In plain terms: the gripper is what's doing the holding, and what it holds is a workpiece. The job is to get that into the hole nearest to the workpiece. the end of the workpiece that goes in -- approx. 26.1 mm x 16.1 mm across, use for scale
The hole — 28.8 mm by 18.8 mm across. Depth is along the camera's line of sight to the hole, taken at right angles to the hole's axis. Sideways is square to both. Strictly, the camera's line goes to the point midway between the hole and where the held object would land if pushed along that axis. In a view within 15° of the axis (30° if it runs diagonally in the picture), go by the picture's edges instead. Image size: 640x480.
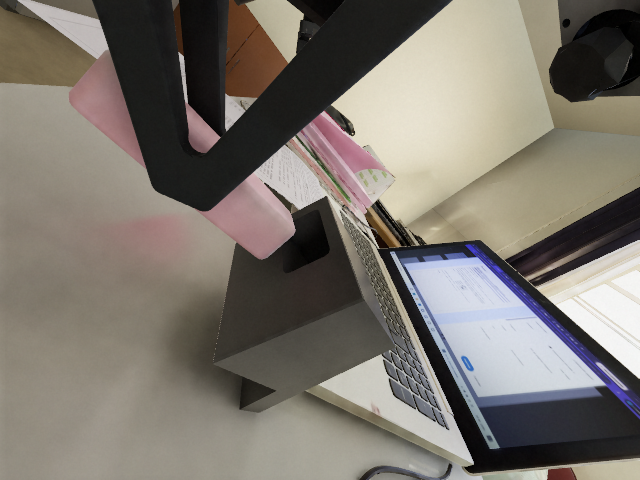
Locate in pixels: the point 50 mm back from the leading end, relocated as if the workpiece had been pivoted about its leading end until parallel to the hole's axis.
(162, 98)
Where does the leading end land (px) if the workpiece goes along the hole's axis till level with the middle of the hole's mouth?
(289, 249)
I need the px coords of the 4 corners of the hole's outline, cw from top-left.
(281, 227), (318, 207), (331, 253), (283, 275)
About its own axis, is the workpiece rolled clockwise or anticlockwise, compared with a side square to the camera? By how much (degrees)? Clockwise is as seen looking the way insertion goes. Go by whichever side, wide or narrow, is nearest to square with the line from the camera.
Clockwise, 15°
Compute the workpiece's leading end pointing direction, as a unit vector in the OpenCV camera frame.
[0.62, 0.65, 0.44]
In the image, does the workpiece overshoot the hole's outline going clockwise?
No.
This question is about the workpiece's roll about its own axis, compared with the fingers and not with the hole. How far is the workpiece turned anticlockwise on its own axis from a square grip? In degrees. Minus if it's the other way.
9
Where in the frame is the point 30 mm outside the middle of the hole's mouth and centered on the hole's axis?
(255, 175)
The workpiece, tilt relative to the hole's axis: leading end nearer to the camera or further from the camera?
Nearer
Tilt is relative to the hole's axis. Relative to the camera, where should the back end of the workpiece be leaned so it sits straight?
Toward the camera
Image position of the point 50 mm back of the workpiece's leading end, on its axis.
(152, 117)
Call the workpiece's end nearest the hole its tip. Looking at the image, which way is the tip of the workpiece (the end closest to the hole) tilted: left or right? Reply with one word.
right
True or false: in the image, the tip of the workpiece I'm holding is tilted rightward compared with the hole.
True
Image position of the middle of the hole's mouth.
(302, 238)
